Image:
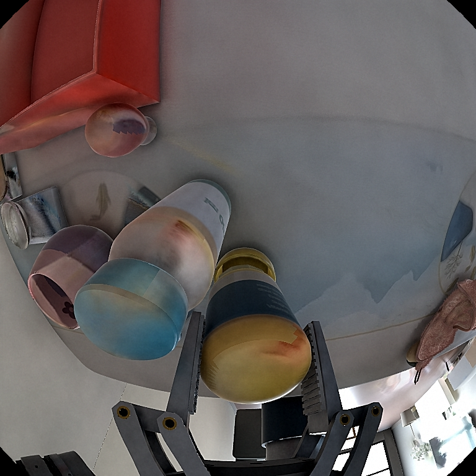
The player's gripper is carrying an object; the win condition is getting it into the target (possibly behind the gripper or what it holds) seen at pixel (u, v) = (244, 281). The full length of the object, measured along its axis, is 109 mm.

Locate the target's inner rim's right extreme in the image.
(273, 282)

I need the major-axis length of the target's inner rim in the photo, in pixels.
57

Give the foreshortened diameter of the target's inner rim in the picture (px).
46

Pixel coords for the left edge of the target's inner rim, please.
(215, 279)

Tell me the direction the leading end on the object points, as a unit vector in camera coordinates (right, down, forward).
[-0.05, -0.20, 0.98]

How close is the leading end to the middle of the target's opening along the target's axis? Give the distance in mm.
12.9 mm

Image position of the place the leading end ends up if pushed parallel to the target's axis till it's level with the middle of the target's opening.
(243, 283)

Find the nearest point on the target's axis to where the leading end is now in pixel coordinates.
(244, 289)

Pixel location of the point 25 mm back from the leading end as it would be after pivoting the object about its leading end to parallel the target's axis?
(241, 309)

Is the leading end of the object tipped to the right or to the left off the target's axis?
Left

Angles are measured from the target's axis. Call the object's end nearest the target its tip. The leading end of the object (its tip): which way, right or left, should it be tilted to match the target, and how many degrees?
Right, 6°

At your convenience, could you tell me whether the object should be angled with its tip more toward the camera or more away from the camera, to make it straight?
Toward

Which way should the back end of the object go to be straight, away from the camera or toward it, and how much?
Away from the camera, 13 degrees.

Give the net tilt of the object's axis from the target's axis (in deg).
14
